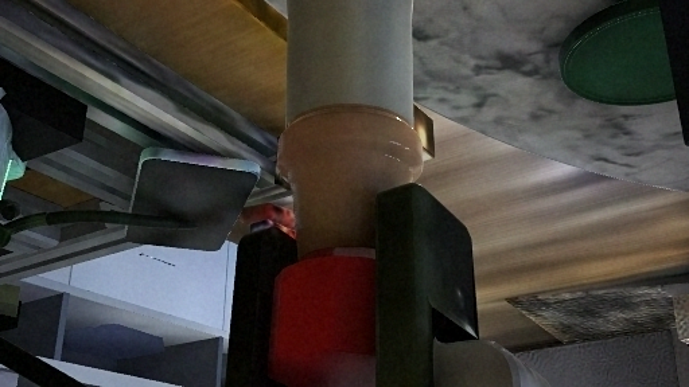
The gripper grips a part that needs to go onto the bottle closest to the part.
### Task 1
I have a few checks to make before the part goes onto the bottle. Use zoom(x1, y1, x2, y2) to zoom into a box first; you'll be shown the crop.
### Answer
zoom(170, 127, 430, 387)
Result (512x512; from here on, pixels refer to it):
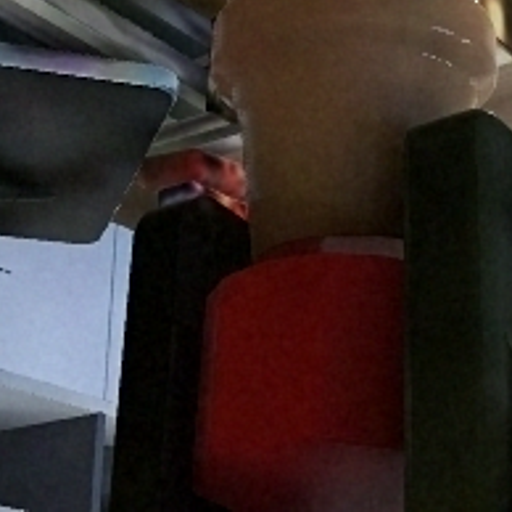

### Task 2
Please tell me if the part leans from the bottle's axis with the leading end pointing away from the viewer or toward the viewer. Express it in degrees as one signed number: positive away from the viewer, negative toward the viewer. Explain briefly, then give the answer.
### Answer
Leading end at [348, 314]
10 mm back along its center line: [344, 429]
If it were straight, that would be at [347, 433]
The difference has a component of 3.3 px toward the viewer
At about 2.81 px/mm, that's 3.3 / 2.81 = 1.2 mm
Its rear end leans asin(1.2 / 10) = 7° that way, so its leading end points away from the viewer
=> 7

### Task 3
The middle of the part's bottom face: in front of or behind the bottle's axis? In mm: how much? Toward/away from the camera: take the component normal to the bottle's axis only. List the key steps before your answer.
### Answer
Leading end at [348, 314], bottle at [353, 269]
Gap along the axis ≈ 5.3 mm
Pushed straight on, it lands at [348, 254]
Its miss has a component of 14.6 px toward the viewer
Scale that way ≈ 3.75 px/mm
Offset = 14.6 / 3.75 = 3.9 mm
=> in front, 3.9 mm
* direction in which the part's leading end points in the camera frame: [0.03, -0.87, 0.50]
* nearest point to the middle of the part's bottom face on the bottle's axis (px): [352, 327]
